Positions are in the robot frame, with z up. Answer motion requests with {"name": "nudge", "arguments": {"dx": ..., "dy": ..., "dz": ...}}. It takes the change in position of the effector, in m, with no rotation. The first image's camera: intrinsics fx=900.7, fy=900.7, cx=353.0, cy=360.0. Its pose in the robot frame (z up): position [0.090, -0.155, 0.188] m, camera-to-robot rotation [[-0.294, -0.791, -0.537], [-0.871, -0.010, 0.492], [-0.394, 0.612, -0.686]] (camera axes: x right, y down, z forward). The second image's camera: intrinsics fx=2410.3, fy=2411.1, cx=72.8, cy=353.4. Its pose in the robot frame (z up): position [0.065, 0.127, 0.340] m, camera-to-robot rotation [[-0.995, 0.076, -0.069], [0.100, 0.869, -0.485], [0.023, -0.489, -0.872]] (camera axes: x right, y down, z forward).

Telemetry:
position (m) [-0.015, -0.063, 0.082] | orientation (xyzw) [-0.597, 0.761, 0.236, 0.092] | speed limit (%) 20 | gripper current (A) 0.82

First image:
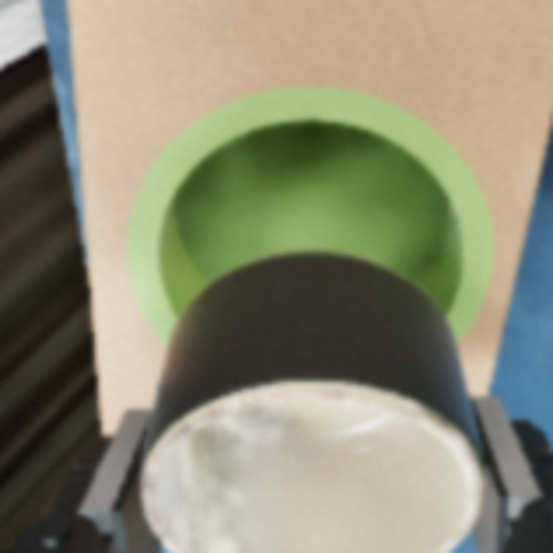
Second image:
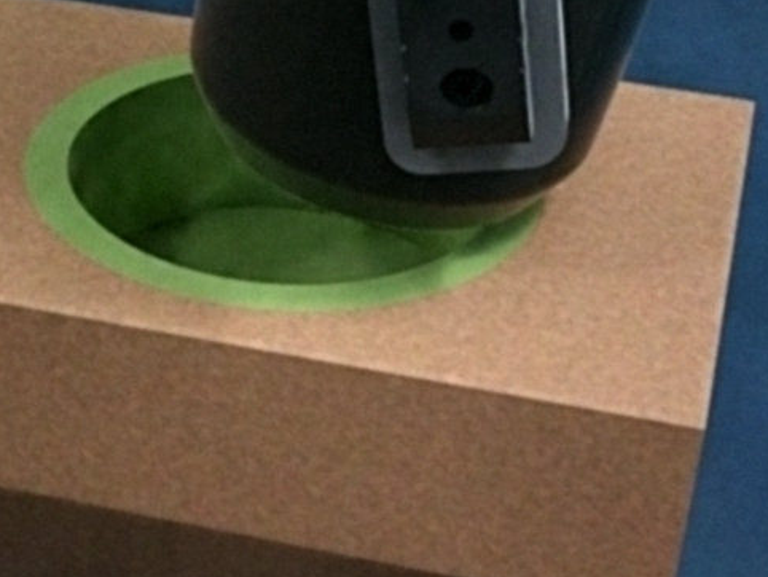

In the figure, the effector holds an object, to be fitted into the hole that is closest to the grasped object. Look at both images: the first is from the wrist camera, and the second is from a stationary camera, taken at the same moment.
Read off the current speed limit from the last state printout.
20%
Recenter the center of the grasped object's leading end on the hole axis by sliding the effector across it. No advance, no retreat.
{"name": "nudge", "arguments": {"dx": 0.012, "dy": -0.004, "dz": -0.001}}
